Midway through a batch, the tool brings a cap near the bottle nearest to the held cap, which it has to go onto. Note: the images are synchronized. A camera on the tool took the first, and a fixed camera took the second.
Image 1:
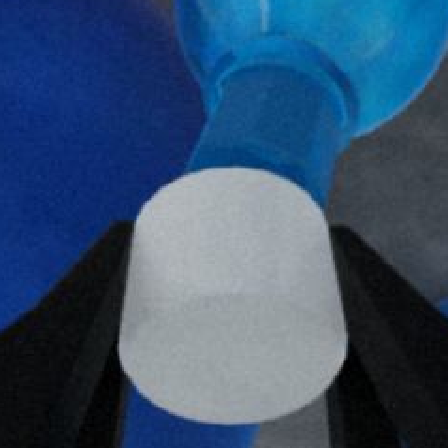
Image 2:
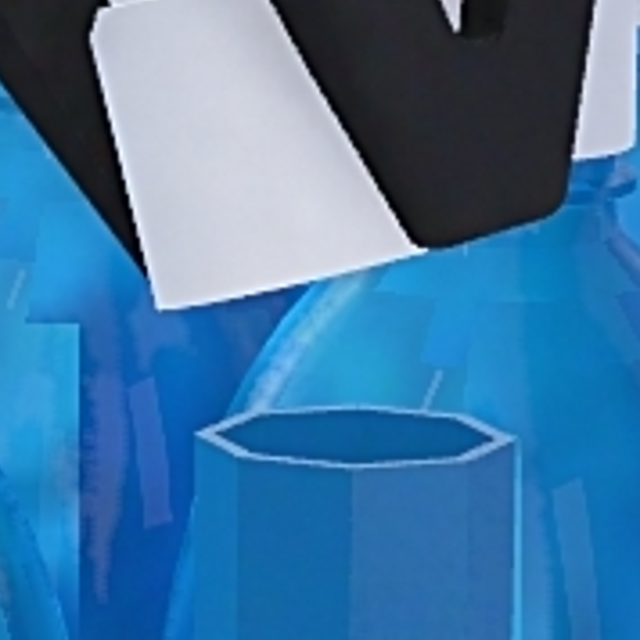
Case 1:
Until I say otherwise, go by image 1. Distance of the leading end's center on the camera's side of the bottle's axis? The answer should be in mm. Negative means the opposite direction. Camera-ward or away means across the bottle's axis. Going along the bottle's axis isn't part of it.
2
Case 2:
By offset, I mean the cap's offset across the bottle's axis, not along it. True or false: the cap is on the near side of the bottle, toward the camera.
True
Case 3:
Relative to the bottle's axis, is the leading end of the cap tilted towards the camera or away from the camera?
Away
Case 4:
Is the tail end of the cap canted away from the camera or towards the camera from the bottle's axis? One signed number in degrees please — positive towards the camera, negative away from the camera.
9
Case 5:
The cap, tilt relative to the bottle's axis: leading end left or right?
Left
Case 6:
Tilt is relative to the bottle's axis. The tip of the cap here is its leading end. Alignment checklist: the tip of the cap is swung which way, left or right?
left
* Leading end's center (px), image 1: (230, 245)
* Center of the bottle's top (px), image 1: (252, 192)
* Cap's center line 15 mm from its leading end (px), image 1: (232, 316)
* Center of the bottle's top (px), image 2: (355, 436)
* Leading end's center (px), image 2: (344, 262)
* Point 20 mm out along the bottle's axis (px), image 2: (359, 188)
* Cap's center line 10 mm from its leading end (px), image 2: (314, 139)
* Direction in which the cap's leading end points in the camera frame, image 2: [0.24, 0.97, 0.10]
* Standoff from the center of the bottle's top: 14 mm
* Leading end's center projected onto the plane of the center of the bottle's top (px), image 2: (341, 439)
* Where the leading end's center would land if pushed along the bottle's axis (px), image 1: (251, 185)
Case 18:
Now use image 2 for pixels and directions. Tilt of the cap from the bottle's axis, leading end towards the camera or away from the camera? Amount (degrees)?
7 degrees towards
